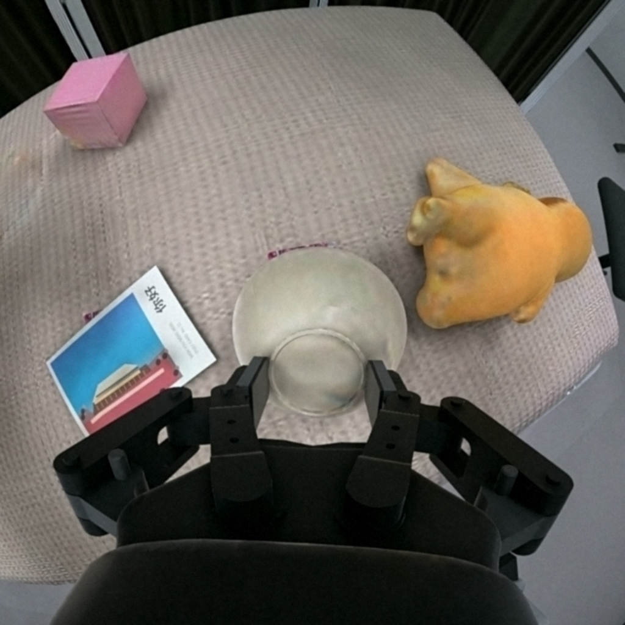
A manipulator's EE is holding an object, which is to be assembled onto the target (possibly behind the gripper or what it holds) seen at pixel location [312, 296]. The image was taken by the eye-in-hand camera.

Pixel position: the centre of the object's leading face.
(319, 333)
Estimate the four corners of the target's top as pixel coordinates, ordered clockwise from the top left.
(266, 251), (335, 240), (359, 342), (288, 358)
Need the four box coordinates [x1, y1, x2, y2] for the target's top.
[266, 240, 359, 358]
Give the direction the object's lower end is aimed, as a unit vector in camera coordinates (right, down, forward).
[0.04, -0.29, 0.96]
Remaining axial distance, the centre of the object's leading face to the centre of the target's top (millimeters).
Unclear when looking along the axis: roughly 20 to 47 mm. A look from the side would help.
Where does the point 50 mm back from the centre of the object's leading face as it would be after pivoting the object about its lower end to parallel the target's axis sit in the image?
(332, 326)
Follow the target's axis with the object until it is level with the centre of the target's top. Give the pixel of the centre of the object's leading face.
(312, 337)
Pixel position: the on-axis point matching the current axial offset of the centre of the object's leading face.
(320, 284)
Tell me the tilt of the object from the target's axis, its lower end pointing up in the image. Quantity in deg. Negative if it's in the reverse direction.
25
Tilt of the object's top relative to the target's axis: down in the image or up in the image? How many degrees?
down, 25°
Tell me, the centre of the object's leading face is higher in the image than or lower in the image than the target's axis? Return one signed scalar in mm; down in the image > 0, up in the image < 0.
32.9
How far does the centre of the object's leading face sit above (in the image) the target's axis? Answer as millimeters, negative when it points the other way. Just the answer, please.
-32.9
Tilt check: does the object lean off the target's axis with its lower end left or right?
right
